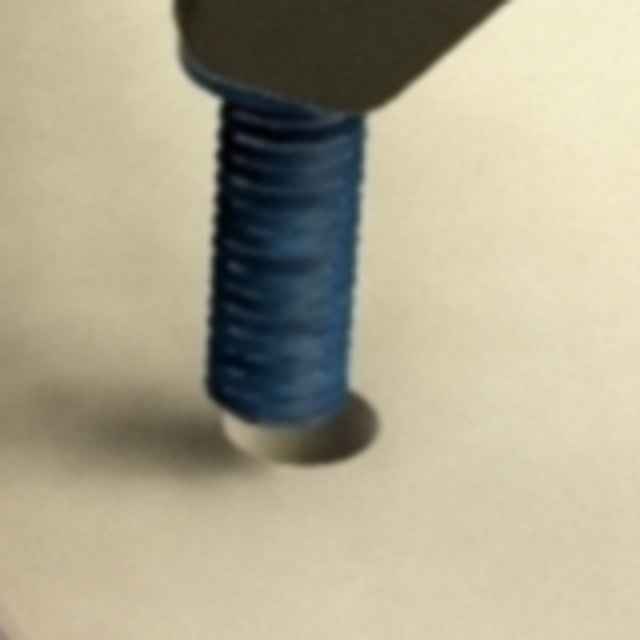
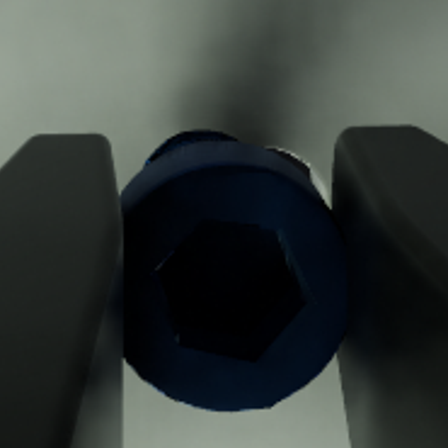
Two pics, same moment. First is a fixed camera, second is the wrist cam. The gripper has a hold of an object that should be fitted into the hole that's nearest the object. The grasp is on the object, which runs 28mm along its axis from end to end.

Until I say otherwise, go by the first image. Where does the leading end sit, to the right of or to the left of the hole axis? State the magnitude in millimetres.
left, 2 mm

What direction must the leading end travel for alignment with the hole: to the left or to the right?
right

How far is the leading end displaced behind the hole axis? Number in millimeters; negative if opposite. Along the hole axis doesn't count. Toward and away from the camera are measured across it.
-4

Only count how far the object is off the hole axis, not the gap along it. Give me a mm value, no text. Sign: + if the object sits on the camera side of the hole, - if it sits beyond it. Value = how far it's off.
4

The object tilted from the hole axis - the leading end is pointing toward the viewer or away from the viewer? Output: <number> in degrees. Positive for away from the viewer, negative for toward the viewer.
-1
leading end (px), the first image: (275, 392)
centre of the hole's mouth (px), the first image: (300, 419)
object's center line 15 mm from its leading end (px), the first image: (290, 155)
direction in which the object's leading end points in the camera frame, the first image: [-0.07, 0.91, 0.40]
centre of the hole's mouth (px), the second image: (260, 216)
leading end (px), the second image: (201, 192)
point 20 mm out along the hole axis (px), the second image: (281, 274)
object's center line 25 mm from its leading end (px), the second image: (224, 275)
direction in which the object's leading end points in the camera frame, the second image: [0.03, -0.09, 1.00]
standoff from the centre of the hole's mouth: 5 mm
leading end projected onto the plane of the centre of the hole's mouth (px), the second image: (198, 181)
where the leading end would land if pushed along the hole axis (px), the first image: (272, 460)
